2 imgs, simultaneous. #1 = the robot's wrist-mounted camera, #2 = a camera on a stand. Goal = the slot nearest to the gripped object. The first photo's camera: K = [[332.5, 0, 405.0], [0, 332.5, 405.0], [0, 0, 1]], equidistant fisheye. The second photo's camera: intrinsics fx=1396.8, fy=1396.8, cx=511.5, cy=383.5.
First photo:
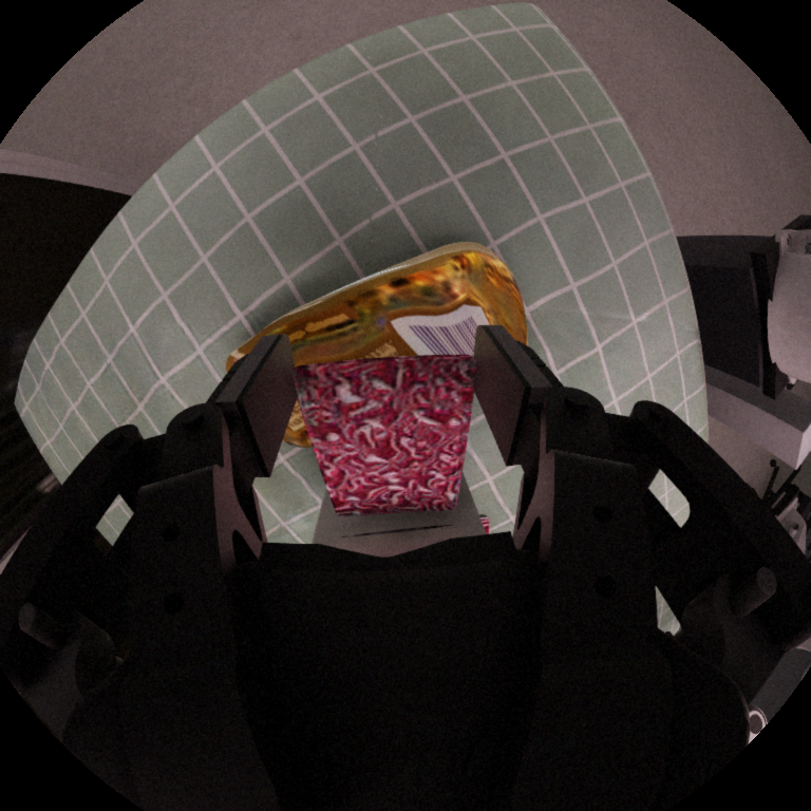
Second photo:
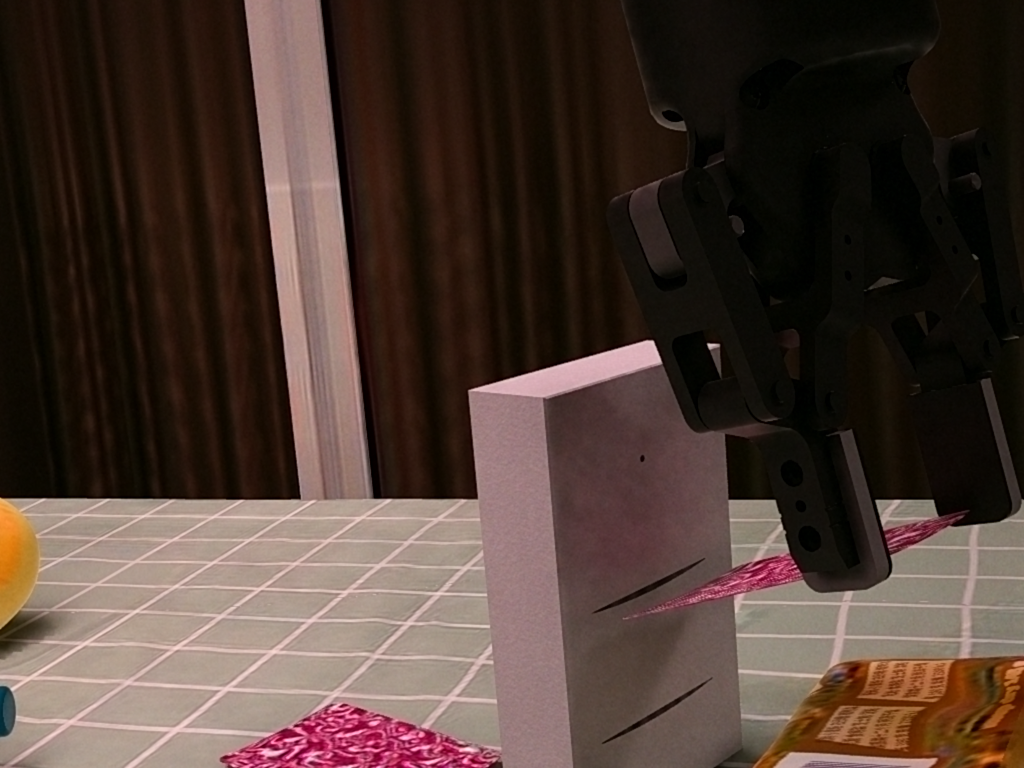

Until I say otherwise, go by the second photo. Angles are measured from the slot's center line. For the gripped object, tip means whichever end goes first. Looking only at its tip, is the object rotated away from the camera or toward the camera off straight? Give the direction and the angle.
Away from the camera, 12°

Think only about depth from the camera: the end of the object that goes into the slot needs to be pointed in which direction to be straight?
Toward the camera

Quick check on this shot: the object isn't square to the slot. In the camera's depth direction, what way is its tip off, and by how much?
Away from the camera, 12°

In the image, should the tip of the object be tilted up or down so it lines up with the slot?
up
